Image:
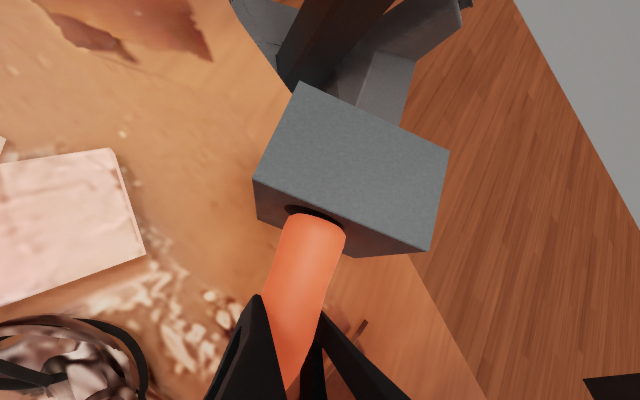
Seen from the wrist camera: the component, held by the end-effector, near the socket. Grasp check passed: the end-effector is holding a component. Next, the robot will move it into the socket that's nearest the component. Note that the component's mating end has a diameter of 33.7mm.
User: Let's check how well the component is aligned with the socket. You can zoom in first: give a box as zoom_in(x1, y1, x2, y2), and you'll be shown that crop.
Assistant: zoom_in(210, 180, 400, 370)
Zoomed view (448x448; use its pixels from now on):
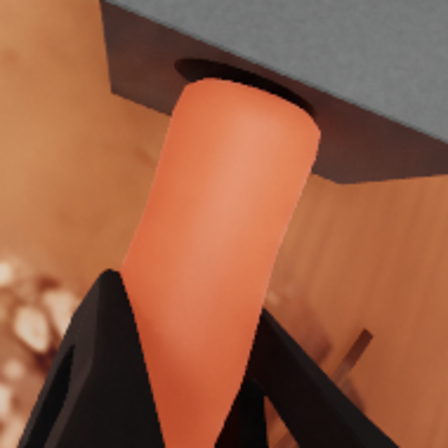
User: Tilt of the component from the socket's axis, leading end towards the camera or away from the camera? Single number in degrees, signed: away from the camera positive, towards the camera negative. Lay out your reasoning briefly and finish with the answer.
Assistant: If it were straight, the component would be seen about 77° from end-on
It's seen about 77° from end-on
Its rear end leans 77 - 77 = 0°
=> 0
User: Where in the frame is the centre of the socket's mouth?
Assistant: x=244, y=91
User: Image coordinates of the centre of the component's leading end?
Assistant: x=254, y=103
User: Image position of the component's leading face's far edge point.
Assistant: x=249, y=115
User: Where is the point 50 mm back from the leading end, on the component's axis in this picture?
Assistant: x=177, y=329
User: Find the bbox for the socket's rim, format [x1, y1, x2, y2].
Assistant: [173, 57, 317, 121]
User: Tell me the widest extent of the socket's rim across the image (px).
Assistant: 152 px
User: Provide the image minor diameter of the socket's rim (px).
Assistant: 37 px
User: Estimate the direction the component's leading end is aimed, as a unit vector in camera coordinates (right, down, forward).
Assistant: [0.32, -0.90, 0.31]
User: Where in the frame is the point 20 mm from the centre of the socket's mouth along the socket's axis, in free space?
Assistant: x=213, y=175
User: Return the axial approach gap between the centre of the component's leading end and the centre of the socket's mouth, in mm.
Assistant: 1.4 mm
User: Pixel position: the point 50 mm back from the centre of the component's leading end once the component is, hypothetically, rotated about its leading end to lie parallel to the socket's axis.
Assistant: x=171, y=327
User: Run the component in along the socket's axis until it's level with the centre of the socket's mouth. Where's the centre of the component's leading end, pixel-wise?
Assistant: x=256, y=97
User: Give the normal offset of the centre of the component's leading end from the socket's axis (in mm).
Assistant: 3.4 mm
